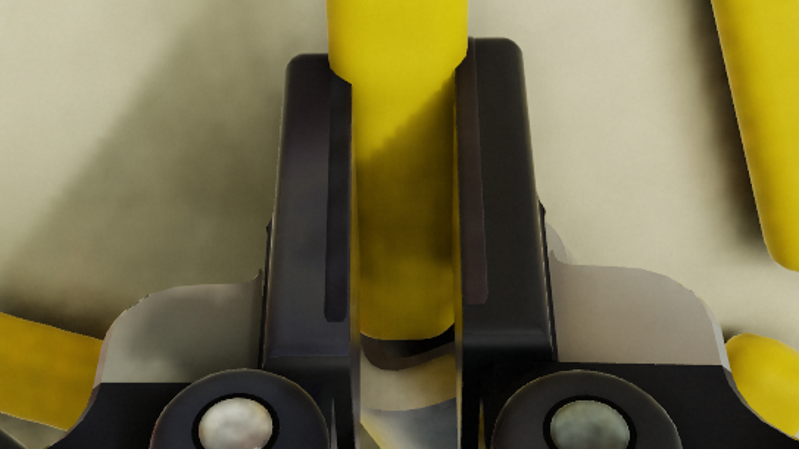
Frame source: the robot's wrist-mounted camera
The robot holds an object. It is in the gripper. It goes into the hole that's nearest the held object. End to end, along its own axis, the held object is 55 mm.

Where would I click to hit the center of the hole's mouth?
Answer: (441, 304)
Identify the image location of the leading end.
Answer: (402, 323)
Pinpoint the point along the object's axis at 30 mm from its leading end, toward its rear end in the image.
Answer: (398, 82)
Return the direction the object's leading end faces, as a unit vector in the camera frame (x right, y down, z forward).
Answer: [0.06, 0.80, 0.60]
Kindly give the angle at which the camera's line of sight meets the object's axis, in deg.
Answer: 48°
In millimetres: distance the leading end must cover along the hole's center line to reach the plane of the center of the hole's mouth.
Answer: 1.7 mm
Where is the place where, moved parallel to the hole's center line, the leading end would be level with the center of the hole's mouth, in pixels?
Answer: (409, 334)
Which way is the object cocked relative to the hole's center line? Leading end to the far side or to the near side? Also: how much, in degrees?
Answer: far side, 11°
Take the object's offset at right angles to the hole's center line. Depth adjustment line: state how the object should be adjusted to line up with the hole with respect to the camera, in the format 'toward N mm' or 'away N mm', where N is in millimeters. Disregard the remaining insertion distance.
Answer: away 1.2 mm
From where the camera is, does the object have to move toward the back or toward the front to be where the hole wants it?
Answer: back
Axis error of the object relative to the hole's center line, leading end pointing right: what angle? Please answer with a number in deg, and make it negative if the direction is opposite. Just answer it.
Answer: -25
